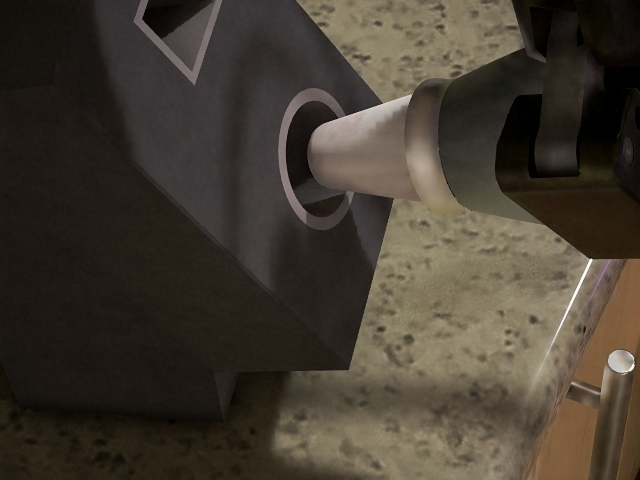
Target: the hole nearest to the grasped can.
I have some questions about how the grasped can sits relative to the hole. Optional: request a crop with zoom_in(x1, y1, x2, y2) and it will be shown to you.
zoom_in(170, 30, 530, 390)
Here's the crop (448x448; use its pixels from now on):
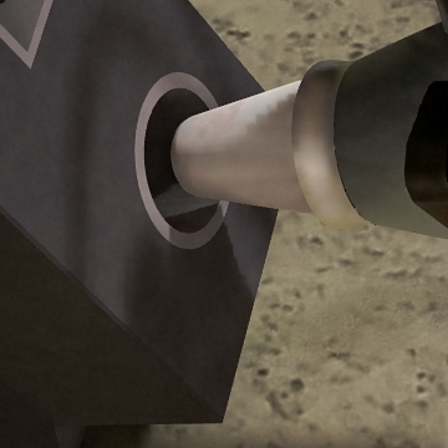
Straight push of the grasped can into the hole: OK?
Yes. It's lined up and straight, so guide it straight in.
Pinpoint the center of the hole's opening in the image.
(185, 160)
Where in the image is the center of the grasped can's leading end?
(185, 157)
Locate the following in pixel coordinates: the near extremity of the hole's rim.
(144, 164)
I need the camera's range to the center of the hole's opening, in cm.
55.9 cm
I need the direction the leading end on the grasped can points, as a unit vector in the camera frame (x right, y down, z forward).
[-0.85, 0.05, 0.53]
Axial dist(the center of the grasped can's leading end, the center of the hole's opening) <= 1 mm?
yes
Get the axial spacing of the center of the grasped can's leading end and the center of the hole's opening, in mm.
0.3
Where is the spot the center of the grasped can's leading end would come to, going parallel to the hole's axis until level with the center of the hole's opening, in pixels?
(184, 157)
